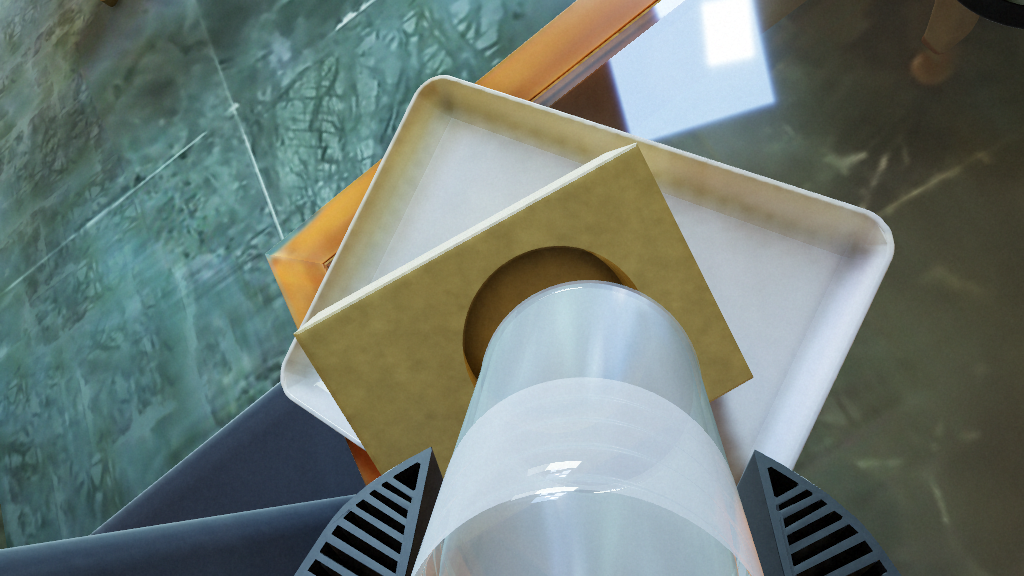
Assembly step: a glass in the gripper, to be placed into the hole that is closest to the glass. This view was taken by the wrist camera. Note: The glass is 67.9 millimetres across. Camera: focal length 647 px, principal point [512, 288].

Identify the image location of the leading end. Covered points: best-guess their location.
[588, 388]
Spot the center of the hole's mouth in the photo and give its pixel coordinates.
[558, 341]
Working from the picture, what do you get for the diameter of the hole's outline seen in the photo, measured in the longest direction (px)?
191
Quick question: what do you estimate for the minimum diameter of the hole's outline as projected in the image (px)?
184
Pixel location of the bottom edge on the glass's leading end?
[587, 491]
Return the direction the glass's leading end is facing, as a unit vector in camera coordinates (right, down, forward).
[0.12, -0.14, 0.98]
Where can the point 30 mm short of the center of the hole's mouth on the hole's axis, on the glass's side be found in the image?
[574, 360]
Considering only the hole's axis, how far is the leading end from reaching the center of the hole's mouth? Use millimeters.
35 mm
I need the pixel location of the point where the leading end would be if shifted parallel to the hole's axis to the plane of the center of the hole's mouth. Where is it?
[567, 361]
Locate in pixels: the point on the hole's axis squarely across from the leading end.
[577, 364]
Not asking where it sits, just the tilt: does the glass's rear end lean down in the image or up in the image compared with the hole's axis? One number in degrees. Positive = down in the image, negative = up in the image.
1
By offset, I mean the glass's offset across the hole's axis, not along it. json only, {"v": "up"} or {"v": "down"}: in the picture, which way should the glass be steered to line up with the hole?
{"v": "up"}
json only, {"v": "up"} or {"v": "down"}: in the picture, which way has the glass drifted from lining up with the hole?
{"v": "down"}
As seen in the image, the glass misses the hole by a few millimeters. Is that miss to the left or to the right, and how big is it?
To the right, 4 mm
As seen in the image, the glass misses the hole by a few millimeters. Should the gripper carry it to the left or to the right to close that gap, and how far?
To the left, 4 mm
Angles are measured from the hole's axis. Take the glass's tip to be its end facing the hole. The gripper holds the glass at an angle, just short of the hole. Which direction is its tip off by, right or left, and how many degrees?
Right, 13 degrees
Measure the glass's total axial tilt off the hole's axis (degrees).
13
